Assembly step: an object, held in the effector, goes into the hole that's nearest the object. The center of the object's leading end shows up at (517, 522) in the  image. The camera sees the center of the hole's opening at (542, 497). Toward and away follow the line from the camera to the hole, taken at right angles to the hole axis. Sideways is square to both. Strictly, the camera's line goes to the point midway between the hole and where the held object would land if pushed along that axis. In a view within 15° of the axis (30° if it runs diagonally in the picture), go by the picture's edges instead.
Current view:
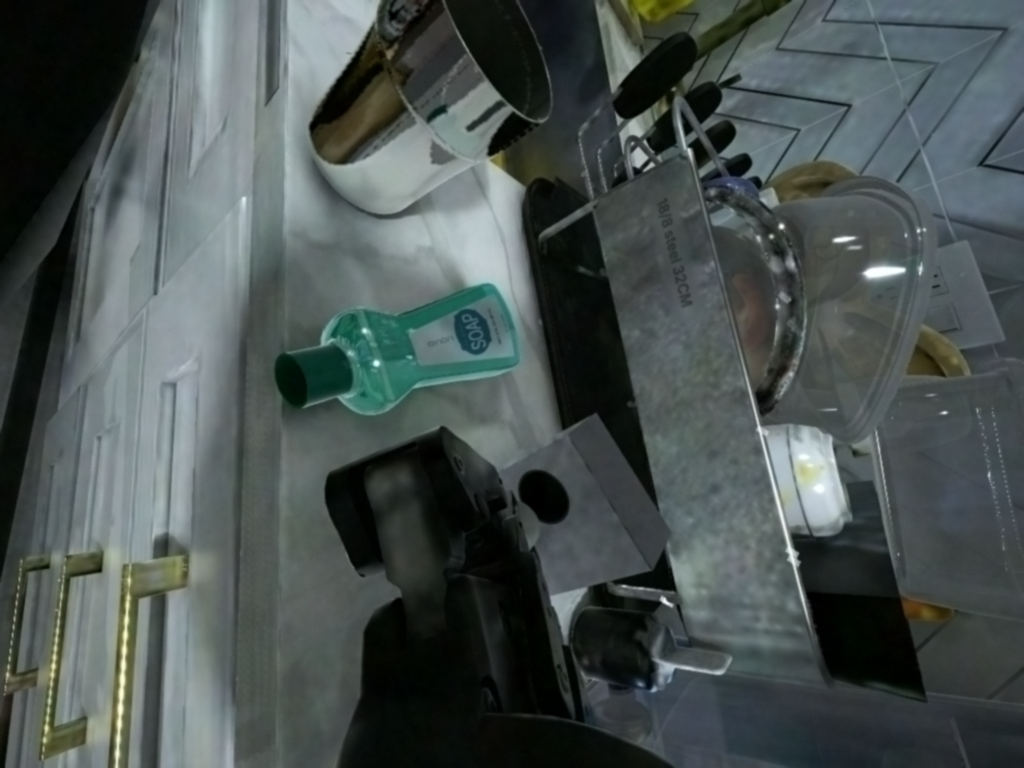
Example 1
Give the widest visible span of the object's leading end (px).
53 px
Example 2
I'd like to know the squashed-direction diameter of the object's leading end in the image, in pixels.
38 px
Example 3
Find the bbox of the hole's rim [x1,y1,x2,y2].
[520, 472, 567, 522]
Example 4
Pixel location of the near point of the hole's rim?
(558, 482)
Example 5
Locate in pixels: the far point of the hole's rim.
(528, 510)
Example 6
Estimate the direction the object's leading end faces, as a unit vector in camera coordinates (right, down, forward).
[0.46, -0.29, 0.84]
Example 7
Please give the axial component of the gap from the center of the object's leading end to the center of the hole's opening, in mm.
12 mm
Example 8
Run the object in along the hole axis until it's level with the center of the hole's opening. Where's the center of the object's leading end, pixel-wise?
(530, 509)
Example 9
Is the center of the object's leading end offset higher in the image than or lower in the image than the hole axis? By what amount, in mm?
0 mm
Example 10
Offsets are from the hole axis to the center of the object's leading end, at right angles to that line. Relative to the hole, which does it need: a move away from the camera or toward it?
toward
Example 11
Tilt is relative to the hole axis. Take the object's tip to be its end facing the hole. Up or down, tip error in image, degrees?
Up 6°
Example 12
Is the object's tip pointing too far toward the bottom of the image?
No
